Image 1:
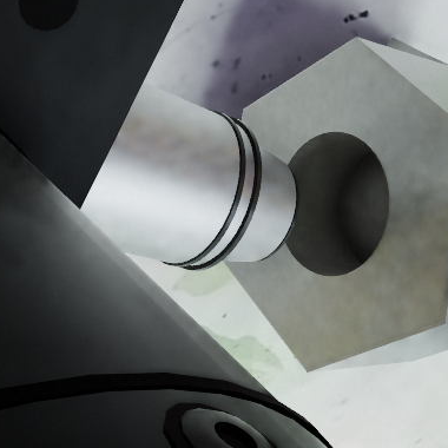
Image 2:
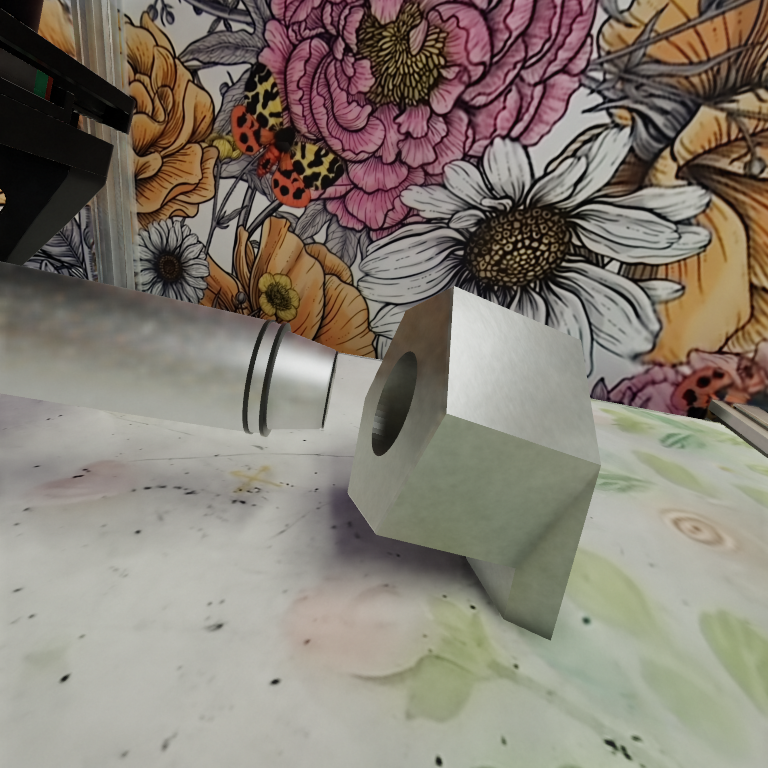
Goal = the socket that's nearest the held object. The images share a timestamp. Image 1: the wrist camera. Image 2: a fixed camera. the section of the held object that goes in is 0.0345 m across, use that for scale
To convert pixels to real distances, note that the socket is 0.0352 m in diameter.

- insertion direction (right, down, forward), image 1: [0.70, 0.14, 0.70]
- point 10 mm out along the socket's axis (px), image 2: (364, 393)
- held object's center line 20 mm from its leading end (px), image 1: (195, 188)
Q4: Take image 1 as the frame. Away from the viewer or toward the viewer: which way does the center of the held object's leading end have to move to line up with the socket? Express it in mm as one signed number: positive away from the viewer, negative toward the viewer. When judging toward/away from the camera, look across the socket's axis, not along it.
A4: -3
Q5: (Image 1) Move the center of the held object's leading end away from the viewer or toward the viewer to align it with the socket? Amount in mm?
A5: toward, 3 mm
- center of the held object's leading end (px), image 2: (331, 390)
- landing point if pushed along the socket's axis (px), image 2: (393, 410)
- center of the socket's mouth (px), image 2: (392, 402)
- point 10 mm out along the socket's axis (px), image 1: (303, 200)
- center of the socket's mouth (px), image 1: (330, 203)
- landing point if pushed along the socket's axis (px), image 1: (321, 214)
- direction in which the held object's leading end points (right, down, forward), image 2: [0.98, 0.19, 0.10]
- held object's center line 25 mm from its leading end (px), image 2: (248, 374)
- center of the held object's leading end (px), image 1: (263, 210)
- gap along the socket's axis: 21 mm
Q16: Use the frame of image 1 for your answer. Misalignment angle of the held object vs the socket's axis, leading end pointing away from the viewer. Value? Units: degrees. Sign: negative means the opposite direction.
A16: -6
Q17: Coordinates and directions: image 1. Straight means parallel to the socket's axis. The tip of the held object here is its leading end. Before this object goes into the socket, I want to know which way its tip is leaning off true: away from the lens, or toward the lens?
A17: Toward the lens
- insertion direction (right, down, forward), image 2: [0.92, 0.31, 0.25]
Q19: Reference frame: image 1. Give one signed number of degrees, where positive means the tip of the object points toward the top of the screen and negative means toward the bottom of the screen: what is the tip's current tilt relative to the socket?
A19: -10
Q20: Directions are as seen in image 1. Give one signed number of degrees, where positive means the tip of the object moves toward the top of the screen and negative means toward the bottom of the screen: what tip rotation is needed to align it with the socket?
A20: 10
